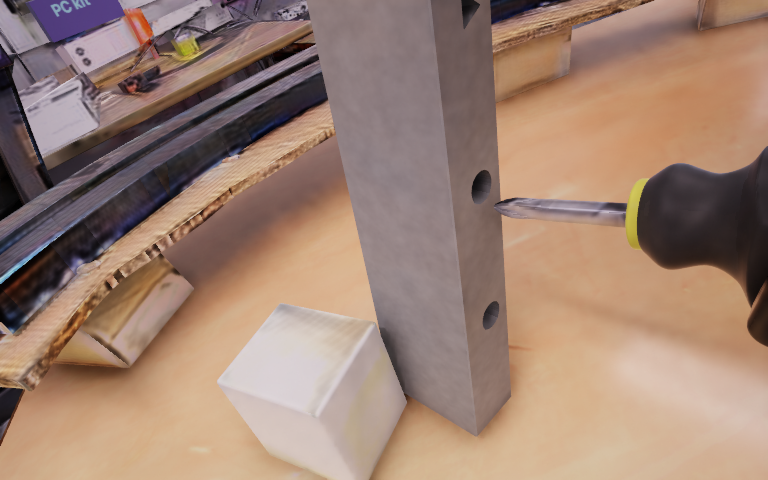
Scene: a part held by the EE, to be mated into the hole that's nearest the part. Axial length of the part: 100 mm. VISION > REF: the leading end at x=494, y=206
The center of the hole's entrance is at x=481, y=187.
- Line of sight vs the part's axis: 59°
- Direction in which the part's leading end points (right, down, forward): [-0.73, -0.11, 0.67]
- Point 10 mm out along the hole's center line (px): x=512, y=194
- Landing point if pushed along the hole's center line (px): x=480, y=202
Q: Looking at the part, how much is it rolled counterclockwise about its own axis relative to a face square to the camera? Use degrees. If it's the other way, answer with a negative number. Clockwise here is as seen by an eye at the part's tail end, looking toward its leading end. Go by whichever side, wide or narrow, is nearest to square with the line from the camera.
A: 28
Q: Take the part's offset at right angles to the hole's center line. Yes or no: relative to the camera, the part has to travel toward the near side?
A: Yes
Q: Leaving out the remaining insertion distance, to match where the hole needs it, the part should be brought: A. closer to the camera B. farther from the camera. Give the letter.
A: A
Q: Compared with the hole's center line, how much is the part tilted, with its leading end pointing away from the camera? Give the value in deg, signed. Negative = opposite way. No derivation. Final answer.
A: 0
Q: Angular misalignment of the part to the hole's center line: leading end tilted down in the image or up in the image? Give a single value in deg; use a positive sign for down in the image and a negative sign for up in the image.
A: 8
